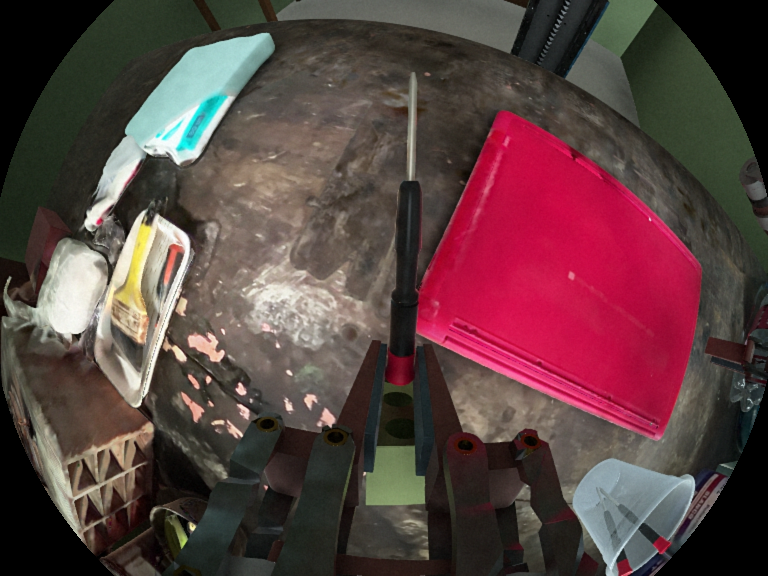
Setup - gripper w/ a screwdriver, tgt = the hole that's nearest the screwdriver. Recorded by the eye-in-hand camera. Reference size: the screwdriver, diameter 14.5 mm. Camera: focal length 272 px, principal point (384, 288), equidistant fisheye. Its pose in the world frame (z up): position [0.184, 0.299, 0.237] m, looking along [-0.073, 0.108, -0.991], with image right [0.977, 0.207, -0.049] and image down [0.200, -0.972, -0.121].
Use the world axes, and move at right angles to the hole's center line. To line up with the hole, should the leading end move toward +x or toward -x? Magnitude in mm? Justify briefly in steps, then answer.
Move to the right ≈ -0.2 mm, along [0.99, 0.14, 0.02]
Move away from the viewer ≈ 7.7 mm, along [-0.01, 0.23, -0.97]
x: -0.2 × 0.99 + 7.7 × -0.01 = -0.3 mm
Answer: 0.3 mm -x
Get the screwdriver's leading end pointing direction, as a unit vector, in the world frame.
[0.13, -0.84, -0.52]
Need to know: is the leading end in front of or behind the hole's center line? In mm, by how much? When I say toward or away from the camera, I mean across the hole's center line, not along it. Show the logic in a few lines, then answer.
Leading end at (399, 375), hole at (397, 399)
Gap along the axis ≈ 17.2 mm
Pushed straight in, it lands at (397, 406)
Its miss has a component of 7.6 px toward the viewer
Scale that way ≈ 0.99 px/mm
Offset = 7.6 / 0.99 = 7.7 mm
Answer: 7.7 mm in front
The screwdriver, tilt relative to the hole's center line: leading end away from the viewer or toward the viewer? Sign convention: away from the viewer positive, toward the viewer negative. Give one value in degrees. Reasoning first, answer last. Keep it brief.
If it were straight, the screwdriver would be seen about 65° from end-on
It's seen about 47° from end-on
Its rear end leans 65 - 47 = 18° toward the viewer, so its leading end points away from the viewer
Answer: 18
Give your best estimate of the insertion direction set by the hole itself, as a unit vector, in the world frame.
[0.14, -0.96, -0.23]
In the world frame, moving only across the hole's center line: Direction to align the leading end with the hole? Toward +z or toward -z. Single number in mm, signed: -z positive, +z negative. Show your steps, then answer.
Move to the right ≈ -0.2 mm, along [0.99, 0.14, 0.02]
Move away from the viewer ≈ 7.7 mm, along [-0.01, 0.23, -0.97]
z: -0.2 × 0.02 + 7.7 × -0.97 = -7.5 mm
Answer: 7.5
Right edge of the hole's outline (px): (412, 400)
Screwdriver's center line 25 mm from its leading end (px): (402, 331)
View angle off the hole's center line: 60°
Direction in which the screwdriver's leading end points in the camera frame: [-0.02, 0.91, 0.42]
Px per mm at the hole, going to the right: 2.0
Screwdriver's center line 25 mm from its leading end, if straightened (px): (403, 323)
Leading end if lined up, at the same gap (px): (399, 369)
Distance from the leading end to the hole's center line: 7.7 mm
